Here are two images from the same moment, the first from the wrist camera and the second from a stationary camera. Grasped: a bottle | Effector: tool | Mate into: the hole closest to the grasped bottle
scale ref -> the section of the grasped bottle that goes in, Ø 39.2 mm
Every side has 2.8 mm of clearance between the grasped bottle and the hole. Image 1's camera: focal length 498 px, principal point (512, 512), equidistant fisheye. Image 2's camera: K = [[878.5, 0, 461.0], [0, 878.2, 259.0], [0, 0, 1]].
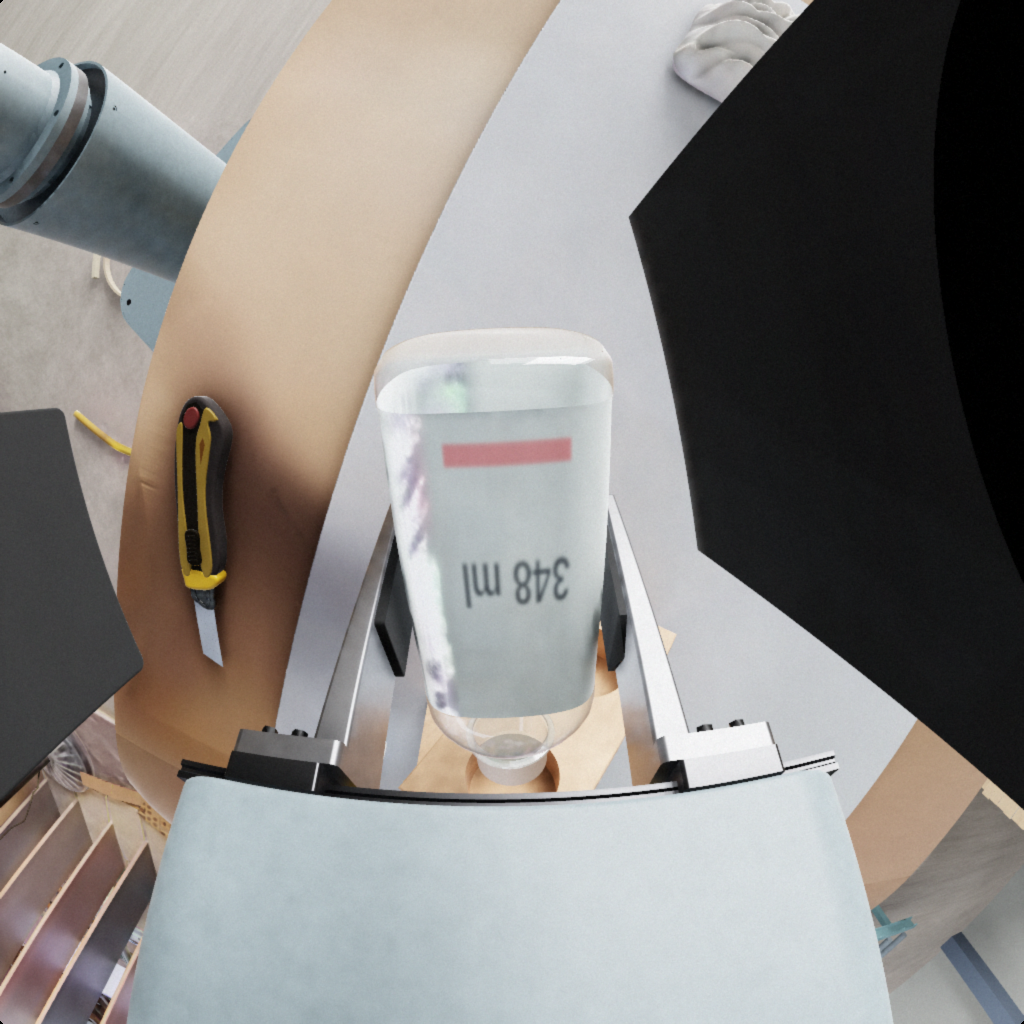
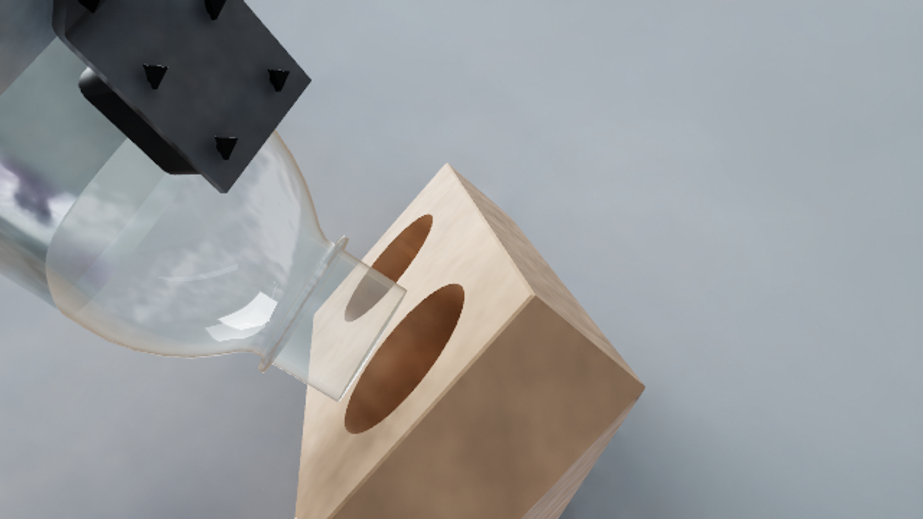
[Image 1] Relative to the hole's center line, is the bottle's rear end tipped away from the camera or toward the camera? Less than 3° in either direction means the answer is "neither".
Away

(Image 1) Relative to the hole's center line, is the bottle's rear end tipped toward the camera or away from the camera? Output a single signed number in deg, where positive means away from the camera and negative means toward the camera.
14

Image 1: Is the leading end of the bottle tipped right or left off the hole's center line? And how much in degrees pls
Right, 1°

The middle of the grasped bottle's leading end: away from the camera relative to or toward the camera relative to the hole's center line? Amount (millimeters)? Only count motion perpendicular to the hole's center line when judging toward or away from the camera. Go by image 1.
Away, 8 mm

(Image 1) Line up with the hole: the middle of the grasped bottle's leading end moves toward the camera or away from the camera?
Toward
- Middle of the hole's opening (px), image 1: (512, 775)
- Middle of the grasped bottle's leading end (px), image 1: (511, 757)
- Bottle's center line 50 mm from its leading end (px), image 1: (507, 688)
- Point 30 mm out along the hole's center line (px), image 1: (511, 754)
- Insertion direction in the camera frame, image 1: [0.01, 0.74, 0.67]
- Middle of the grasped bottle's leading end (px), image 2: (373, 345)
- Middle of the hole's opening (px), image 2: (403, 356)
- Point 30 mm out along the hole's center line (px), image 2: (306, 282)
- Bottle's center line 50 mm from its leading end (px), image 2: (200, 240)
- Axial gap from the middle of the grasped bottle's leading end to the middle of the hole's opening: 6 mm
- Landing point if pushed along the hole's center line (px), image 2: (390, 359)
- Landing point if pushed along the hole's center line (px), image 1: (512, 760)
